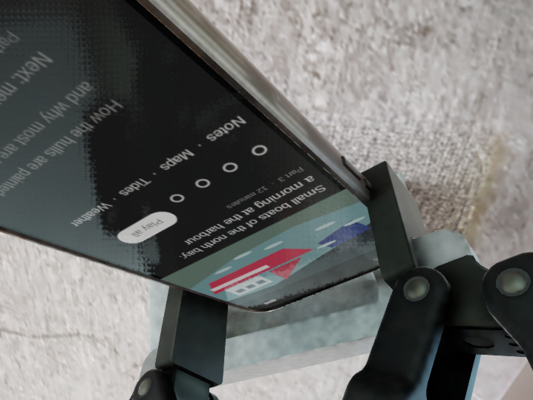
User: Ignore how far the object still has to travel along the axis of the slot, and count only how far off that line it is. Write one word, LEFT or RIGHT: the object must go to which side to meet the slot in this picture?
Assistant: LEFT
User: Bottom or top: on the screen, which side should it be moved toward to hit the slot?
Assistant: bottom
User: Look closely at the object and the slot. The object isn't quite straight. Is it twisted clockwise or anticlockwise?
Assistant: anticlockwise
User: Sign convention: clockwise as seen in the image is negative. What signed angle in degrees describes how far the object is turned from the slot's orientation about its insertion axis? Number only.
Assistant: 2
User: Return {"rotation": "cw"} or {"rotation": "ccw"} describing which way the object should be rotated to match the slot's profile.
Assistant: {"rotation": "cw"}
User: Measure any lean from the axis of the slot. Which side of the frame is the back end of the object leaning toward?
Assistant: Left
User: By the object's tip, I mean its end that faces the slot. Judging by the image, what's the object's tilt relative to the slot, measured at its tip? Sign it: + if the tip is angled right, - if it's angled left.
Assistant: 15°
